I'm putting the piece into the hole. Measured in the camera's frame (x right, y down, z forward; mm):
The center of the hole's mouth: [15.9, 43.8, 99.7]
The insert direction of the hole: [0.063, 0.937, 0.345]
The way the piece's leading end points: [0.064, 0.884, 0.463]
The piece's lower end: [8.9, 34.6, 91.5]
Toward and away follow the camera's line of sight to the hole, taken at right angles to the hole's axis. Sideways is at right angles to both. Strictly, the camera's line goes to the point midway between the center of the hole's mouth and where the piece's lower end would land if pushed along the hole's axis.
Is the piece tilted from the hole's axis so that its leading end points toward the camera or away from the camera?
away
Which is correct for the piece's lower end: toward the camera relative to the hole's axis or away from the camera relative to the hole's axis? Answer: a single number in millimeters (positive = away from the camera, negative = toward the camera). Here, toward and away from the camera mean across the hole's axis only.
-5
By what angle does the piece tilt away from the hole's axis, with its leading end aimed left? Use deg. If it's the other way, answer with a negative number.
1
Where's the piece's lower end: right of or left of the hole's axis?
left
